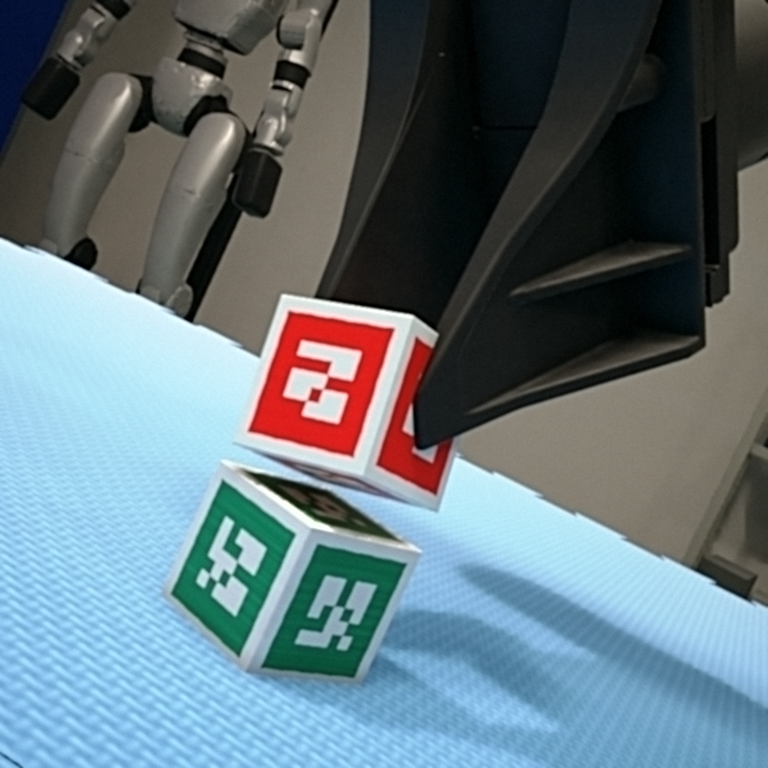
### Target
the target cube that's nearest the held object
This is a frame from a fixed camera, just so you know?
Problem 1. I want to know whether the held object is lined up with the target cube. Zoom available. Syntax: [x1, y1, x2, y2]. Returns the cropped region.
[90, 230, 490, 630]
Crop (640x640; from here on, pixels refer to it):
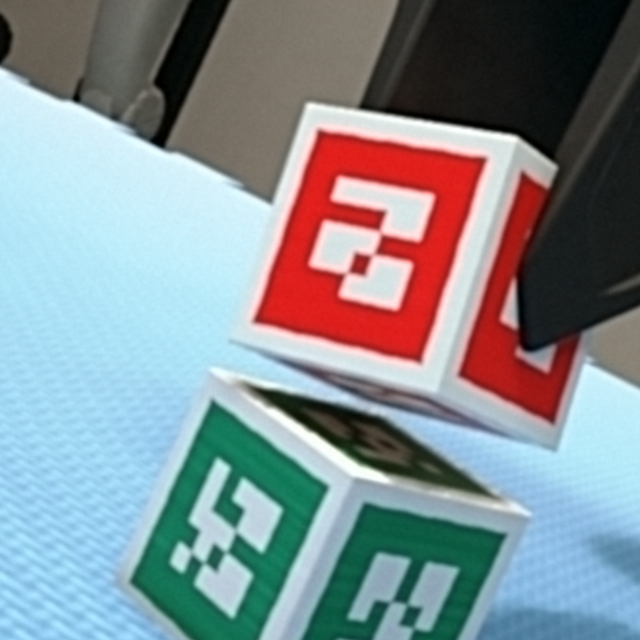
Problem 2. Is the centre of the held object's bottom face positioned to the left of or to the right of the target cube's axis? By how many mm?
0.5 mm right
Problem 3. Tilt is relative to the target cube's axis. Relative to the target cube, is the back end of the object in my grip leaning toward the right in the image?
No
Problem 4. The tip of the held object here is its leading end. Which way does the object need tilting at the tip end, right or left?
Left
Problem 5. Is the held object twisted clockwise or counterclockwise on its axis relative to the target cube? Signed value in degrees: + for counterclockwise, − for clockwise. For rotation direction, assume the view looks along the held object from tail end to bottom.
11
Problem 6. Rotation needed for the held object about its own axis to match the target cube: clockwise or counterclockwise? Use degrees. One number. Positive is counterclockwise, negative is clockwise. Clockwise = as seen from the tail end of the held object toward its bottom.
-11
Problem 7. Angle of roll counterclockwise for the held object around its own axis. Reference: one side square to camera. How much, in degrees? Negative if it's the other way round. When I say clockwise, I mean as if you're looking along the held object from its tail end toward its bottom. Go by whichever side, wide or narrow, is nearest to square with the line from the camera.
-34
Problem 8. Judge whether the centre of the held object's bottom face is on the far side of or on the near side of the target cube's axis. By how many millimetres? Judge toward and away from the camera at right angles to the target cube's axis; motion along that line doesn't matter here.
0.5 mm to the far side
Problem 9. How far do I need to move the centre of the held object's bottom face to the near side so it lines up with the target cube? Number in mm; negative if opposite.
0.5
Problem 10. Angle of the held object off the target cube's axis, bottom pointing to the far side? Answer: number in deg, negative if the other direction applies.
-14
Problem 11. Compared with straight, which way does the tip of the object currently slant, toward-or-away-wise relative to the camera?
Toward the camera
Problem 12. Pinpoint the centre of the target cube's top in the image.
(371, 440)
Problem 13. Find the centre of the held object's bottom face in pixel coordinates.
(394, 398)
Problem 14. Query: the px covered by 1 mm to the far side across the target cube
1.5
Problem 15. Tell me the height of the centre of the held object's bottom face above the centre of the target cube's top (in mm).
6.2
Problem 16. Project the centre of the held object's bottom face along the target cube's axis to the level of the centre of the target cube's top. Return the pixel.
(375, 441)
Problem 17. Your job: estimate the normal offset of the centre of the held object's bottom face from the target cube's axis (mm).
0.7
